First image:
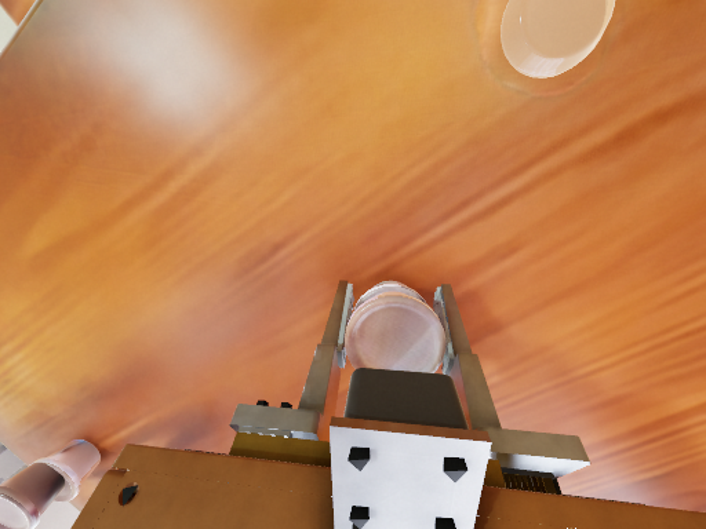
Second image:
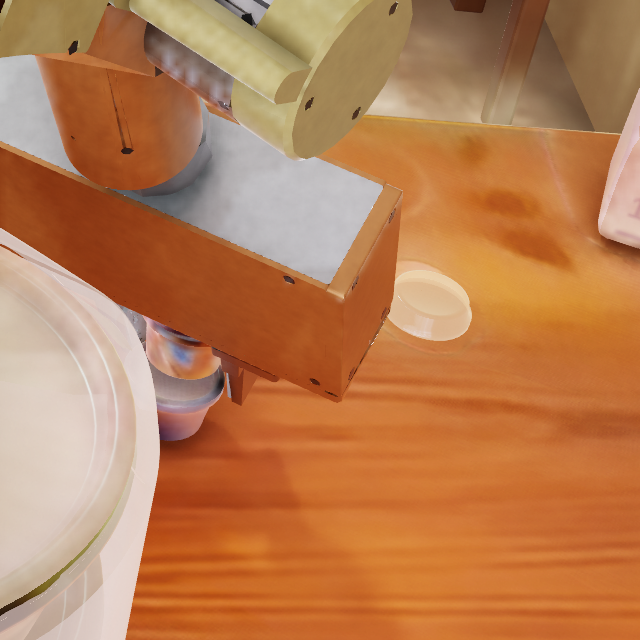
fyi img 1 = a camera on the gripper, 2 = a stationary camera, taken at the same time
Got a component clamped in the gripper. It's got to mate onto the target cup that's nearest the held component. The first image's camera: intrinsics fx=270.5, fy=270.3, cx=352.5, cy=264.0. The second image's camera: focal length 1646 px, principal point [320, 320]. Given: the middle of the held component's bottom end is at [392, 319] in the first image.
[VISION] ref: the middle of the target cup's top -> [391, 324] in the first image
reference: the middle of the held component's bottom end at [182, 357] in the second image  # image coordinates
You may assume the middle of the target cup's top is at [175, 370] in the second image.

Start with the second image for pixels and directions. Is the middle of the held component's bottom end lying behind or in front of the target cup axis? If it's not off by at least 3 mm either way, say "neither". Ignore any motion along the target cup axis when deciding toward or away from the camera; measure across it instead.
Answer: Behind

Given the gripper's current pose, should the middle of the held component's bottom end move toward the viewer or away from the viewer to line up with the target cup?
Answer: Toward

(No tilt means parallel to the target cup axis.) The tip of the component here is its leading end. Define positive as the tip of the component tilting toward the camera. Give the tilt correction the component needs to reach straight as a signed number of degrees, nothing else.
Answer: -4

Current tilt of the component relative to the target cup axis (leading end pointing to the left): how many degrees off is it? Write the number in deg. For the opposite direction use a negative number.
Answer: 1

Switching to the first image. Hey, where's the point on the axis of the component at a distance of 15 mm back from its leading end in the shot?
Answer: [393, 333]

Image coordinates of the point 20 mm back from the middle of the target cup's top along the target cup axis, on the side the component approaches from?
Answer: [392, 345]

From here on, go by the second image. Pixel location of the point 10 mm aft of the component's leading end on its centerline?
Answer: [187, 337]

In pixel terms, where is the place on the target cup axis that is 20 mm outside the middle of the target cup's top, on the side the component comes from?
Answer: [183, 332]

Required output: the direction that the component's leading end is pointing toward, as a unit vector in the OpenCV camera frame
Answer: [-0.23, 0.79, 0.56]

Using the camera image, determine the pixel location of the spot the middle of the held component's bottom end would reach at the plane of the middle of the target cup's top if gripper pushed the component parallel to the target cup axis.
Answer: [180, 364]

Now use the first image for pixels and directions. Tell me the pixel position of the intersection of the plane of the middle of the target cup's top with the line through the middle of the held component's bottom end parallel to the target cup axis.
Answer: [392, 316]
